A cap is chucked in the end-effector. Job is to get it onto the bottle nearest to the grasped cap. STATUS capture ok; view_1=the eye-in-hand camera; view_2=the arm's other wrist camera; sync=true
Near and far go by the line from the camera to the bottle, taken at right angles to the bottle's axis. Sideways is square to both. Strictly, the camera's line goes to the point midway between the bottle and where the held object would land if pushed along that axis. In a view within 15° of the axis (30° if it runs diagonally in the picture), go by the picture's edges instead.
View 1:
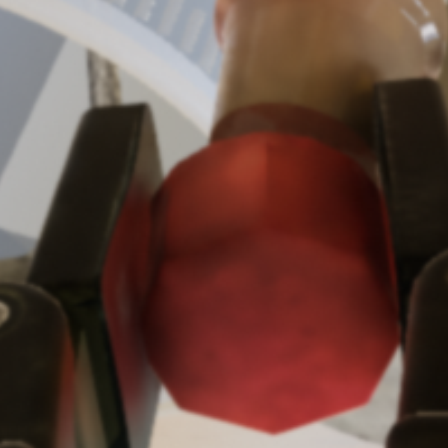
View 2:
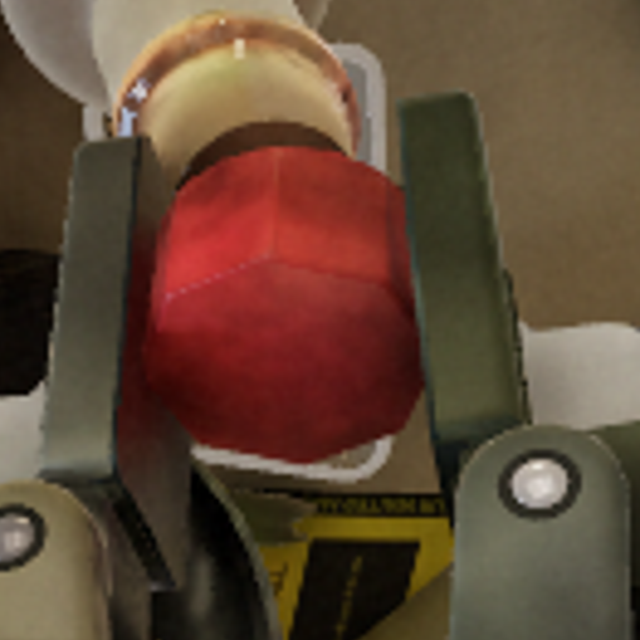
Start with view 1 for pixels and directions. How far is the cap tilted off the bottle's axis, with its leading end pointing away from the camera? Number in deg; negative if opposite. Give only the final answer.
16
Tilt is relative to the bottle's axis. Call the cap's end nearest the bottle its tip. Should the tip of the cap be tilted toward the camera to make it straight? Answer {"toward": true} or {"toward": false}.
{"toward": true}
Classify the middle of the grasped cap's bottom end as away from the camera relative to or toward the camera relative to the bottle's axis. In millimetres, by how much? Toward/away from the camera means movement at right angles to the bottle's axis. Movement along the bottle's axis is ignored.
Toward, 0.2 mm
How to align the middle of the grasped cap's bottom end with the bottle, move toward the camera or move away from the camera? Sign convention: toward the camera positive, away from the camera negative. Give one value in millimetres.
-0.2
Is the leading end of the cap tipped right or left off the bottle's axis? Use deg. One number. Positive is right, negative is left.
-10
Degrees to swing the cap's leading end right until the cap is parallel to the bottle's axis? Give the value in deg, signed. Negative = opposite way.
10
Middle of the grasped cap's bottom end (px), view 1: x=268, y=234
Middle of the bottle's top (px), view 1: x=293, y=163
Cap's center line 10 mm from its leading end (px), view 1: x=268, y=302
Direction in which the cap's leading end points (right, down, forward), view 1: [0.04, -0.50, 0.86]
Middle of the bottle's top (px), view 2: x=267, y=207
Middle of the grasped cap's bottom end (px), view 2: x=292, y=254
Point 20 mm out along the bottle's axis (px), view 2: x=309, y=305
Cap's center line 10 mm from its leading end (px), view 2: x=290, y=331
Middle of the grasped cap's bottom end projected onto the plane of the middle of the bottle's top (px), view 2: x=273, y=210
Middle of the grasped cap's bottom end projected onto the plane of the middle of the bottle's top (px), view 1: x=288, y=160
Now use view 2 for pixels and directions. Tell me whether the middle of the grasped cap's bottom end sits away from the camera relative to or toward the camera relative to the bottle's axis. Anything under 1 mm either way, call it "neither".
neither
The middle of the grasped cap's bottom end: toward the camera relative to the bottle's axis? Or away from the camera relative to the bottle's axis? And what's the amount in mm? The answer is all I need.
Away, 0.5 mm
